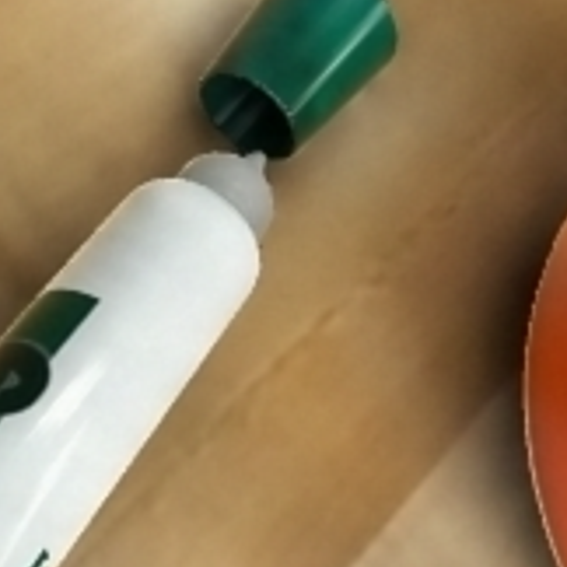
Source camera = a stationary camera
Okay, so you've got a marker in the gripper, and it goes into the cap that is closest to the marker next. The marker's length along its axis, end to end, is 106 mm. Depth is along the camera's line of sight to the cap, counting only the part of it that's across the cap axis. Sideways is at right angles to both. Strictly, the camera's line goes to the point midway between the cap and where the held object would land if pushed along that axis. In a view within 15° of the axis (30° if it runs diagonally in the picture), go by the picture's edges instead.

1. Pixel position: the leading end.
(260, 155)
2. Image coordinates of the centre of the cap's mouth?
(247, 117)
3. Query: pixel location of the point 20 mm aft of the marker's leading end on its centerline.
(176, 261)
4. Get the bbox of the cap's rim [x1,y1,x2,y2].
[202, 73, 293, 159]
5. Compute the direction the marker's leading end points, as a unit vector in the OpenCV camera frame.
[0.43, -0.66, 0.62]
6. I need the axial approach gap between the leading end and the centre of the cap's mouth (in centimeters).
0.6
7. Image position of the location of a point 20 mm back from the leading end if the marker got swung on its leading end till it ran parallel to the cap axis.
(162, 270)
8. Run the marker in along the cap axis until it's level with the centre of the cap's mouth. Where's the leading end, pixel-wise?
(286, 124)
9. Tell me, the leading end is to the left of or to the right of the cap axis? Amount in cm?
0.4 cm right
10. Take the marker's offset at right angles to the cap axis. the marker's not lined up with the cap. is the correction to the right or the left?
to the left
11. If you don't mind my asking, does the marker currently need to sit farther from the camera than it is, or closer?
farther
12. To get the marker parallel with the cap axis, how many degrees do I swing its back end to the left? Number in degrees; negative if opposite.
+1
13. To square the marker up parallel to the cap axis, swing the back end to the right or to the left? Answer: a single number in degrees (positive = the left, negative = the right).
+1
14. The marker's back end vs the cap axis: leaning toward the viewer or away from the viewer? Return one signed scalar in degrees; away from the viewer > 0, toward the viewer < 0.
-10
